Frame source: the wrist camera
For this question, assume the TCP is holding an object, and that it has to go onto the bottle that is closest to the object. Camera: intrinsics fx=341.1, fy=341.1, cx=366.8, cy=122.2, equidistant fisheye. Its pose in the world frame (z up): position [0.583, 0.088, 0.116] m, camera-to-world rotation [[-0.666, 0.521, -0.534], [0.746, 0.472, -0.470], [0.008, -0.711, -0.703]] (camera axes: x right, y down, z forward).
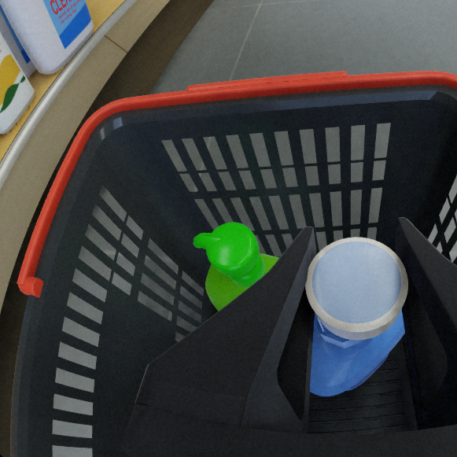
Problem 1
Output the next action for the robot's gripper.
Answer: Move the object 6.3 mm left. Then guide it straight on.
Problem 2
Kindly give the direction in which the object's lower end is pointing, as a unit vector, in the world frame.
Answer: [-0.02, -0.02, -1.00]
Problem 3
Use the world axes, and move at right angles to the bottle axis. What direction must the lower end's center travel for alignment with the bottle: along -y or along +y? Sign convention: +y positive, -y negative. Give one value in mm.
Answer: -4.4
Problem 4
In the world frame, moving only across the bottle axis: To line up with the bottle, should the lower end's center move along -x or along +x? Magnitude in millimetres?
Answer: +x, 4.5 mm
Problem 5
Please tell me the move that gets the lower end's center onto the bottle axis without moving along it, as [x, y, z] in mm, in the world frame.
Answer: [4.5, -4.4, 0.0]
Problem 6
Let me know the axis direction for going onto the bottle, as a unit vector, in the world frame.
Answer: [0.00, 0.00, -1.00]
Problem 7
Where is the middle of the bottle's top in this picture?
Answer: [342, 313]
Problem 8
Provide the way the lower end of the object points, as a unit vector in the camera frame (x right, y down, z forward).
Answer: [-0.01, 0.69, 0.72]
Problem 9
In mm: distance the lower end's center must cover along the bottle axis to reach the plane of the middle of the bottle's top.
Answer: Unclear from nearly end-on: about 15 to 30 mm. A look from the side would settle it.
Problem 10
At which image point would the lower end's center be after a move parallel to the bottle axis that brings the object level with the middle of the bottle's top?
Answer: [358, 312]
